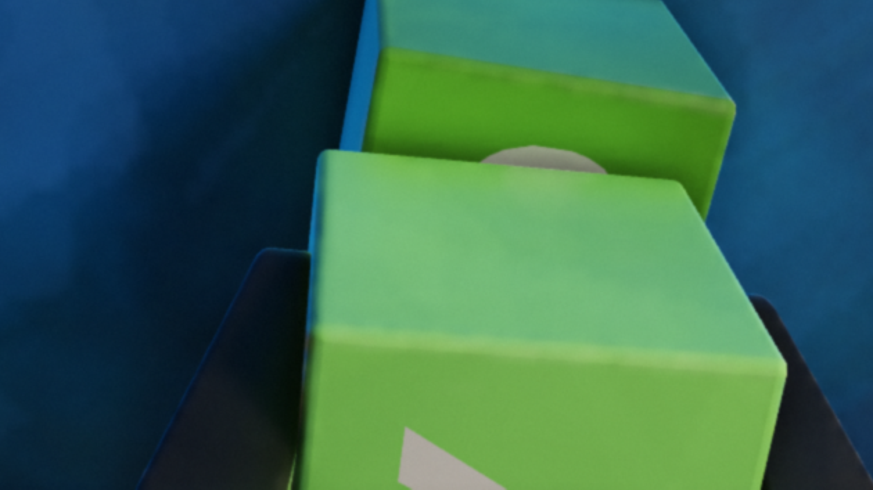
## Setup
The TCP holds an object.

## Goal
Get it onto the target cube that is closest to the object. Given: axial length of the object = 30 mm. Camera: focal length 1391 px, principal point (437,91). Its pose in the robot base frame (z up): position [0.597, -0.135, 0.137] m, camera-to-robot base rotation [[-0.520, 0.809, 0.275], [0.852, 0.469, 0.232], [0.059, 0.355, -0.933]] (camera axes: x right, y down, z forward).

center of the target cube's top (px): (525,242)
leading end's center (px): (479,325)
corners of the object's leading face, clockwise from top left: (318,144), (682,177), (623,487), (286,464)
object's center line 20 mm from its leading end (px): (504,462)
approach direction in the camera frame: [-0.06, -0.36, 0.93]
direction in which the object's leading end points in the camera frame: [-0.06, -0.33, 0.94]
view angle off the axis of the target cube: 28°
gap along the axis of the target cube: 1.7 mm
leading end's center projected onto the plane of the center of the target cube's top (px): (477,315)
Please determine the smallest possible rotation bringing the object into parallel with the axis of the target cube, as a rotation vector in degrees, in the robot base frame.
[-1, 2, 0]
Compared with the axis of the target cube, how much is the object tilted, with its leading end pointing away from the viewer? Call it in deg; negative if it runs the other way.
2
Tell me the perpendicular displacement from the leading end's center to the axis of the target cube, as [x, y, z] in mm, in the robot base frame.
[-7.9, -0.2, 0.0]
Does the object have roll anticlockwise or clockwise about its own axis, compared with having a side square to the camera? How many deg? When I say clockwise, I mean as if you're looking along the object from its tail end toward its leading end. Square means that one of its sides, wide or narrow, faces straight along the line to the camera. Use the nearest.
clockwise, 17°
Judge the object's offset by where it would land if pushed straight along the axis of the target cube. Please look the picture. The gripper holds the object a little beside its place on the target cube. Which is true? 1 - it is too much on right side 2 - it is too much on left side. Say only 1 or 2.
2
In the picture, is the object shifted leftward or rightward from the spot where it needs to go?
It's shifted leftward.
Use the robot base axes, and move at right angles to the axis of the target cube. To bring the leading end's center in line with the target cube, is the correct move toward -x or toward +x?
-x
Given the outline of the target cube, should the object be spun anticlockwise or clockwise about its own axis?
clockwise
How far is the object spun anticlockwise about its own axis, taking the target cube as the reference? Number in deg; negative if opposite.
4
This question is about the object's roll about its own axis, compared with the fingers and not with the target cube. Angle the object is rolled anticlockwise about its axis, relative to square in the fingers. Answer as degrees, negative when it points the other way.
1
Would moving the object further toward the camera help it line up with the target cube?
Yes
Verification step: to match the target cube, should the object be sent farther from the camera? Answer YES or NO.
NO
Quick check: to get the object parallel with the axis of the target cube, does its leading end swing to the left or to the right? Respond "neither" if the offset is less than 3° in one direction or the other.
neither
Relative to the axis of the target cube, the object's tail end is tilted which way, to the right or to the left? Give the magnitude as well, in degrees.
right, 1°
